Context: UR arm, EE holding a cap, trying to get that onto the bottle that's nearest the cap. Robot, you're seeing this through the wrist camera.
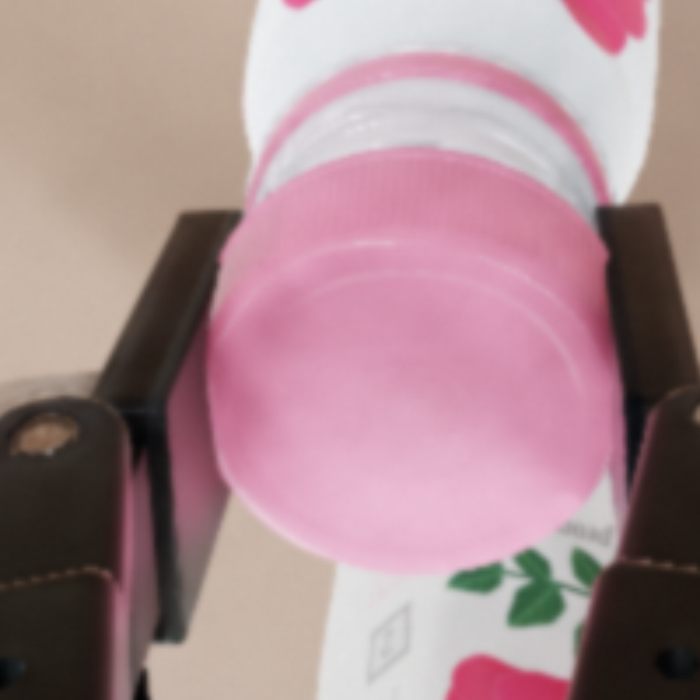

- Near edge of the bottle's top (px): [442, 138]
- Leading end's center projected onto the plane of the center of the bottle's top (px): [420, 297]
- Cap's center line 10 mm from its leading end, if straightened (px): [408, 388]
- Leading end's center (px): [416, 327]
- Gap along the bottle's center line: 5 mm
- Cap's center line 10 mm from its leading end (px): [411, 401]
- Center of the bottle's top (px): [419, 297]
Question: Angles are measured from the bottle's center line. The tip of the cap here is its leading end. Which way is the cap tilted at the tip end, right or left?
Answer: Left
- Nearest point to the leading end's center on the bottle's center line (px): [415, 327]
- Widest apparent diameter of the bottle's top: 342 px
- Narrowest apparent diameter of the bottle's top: 312 px
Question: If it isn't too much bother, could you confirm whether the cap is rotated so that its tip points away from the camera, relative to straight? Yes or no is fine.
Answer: No
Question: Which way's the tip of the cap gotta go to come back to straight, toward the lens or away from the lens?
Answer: Away
